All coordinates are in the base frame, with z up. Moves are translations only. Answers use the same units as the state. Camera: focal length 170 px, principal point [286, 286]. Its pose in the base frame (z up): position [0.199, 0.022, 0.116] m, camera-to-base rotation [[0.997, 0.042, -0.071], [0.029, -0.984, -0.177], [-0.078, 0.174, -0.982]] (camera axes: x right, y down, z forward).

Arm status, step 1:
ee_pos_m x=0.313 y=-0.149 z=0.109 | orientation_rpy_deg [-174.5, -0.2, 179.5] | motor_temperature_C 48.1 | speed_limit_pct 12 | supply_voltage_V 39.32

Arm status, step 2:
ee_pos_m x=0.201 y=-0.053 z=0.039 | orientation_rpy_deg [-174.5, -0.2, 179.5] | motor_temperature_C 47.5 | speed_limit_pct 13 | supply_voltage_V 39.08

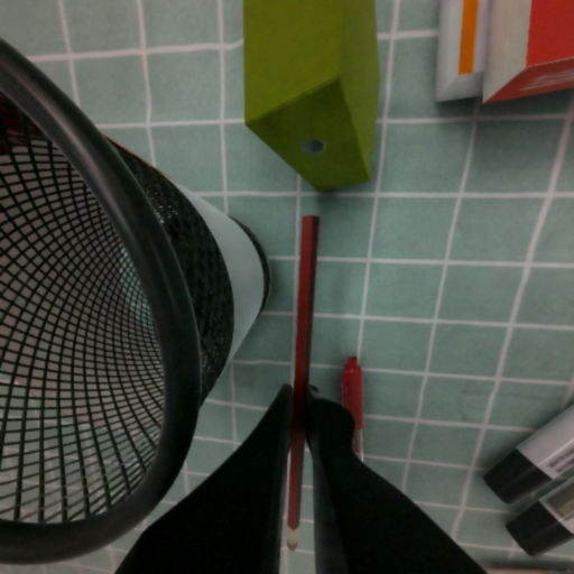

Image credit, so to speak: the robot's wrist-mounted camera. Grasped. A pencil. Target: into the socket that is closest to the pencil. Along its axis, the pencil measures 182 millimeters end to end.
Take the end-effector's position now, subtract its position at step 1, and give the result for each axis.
x=-0.112 y=0.096 z=-0.070
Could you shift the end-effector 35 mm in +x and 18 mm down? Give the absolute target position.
x=0.236 y=-0.053 z=0.021
